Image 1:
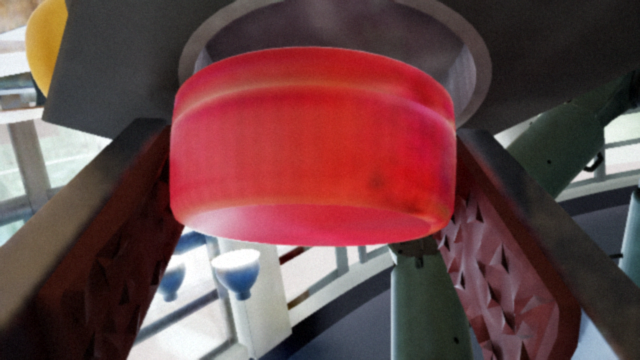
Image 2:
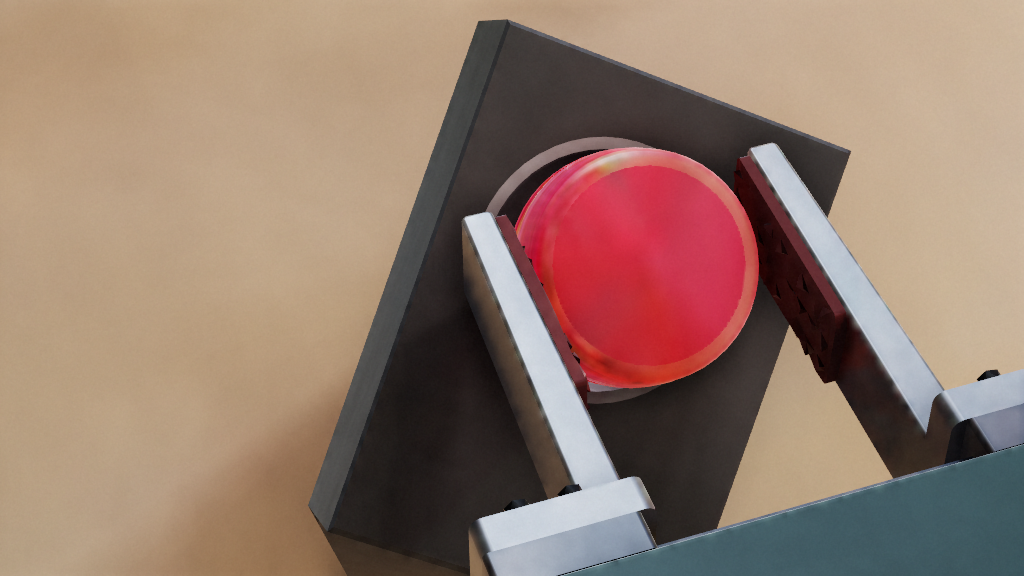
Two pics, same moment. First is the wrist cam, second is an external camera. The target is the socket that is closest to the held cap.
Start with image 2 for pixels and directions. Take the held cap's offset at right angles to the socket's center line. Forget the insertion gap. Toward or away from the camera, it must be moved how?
Toward the camera
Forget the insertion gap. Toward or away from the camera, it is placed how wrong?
Too far away from the camera
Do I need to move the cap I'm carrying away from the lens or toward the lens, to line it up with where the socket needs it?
I need to move it toward the lens.
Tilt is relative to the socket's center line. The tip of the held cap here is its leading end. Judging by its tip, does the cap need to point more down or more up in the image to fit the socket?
up
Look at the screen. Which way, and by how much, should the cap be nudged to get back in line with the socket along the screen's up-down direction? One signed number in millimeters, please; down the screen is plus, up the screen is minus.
+1.6 mm
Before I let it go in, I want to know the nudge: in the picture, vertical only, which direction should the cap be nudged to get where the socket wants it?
Down
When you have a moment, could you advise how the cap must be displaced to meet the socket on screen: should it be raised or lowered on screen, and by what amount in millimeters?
Lowered, 1.6 mm
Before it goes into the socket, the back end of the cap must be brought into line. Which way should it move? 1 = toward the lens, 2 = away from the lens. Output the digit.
2
